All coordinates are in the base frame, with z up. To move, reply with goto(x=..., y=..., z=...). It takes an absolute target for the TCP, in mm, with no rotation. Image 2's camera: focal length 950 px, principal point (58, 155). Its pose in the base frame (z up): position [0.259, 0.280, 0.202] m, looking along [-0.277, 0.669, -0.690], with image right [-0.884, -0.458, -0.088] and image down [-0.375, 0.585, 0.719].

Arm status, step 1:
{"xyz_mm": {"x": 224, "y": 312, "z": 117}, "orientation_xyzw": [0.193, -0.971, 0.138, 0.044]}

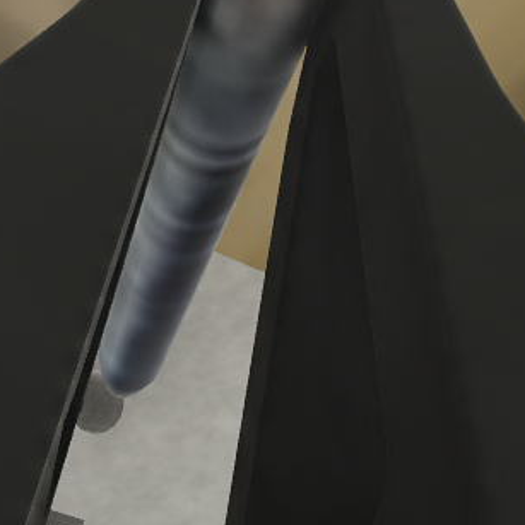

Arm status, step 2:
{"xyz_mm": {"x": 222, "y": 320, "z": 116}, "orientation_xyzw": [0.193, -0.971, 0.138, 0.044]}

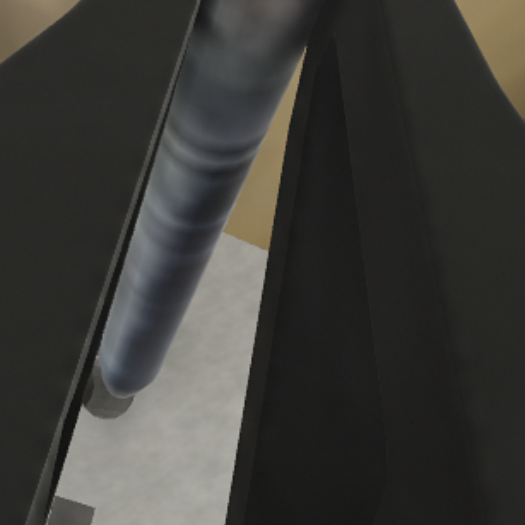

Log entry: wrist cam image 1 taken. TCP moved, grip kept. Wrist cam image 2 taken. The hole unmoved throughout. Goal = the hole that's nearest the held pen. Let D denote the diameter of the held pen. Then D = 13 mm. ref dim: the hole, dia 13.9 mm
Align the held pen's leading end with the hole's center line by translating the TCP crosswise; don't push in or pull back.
goto(x=224, y=321, z=117)

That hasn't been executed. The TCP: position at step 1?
{"x": 224, "y": 312, "z": 117}
